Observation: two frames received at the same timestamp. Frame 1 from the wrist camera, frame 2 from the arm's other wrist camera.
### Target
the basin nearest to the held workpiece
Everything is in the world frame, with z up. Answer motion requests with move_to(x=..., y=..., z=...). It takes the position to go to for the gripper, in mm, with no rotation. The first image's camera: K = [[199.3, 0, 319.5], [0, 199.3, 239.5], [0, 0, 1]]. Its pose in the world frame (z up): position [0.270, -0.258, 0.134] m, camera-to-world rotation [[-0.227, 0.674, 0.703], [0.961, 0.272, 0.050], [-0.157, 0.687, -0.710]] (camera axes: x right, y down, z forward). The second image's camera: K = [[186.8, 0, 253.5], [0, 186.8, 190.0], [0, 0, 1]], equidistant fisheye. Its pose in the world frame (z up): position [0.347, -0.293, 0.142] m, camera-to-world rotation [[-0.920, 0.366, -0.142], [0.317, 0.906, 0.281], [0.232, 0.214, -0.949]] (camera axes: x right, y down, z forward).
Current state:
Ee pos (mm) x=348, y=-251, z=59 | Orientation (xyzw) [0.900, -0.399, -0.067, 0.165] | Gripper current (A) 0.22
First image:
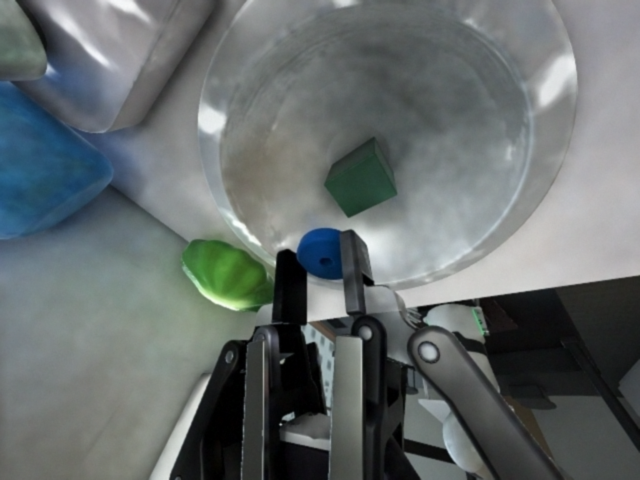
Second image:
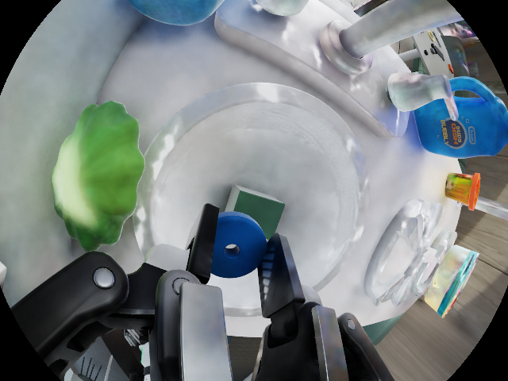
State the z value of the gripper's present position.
59 mm
